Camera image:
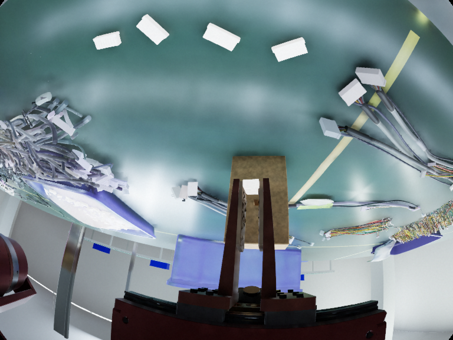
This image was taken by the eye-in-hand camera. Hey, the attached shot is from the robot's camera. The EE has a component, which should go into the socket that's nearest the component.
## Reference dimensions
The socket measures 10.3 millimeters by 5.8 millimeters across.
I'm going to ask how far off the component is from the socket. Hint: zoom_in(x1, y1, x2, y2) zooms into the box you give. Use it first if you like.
zoom_in(200, 160, 300, 260)
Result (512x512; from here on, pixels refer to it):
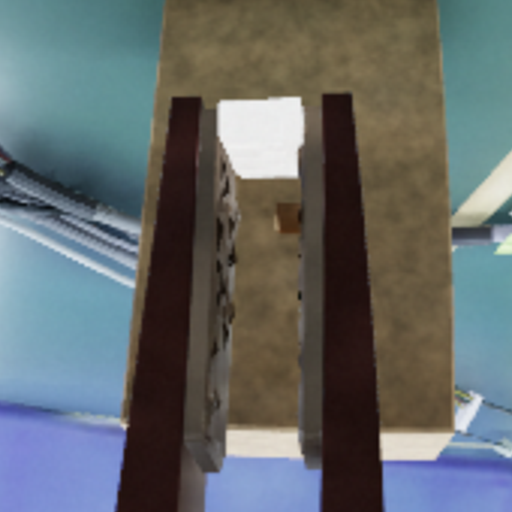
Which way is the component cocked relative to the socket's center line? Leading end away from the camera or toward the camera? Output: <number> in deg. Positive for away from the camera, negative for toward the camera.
+13
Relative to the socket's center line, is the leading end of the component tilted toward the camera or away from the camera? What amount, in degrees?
Away, 13°
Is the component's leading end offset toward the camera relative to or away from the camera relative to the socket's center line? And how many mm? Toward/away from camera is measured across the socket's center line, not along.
Toward, 8 mm
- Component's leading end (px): [270, 159]
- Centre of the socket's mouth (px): [304, 218]
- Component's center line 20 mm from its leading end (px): [260, 120]
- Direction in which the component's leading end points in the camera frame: [0.19, 0.33, 0.93]
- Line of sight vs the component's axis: 13°
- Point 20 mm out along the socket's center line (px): [303, 169]
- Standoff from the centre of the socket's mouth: 41 mm
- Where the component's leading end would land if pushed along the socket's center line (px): [280, 264]
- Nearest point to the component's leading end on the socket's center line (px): [301, 103]
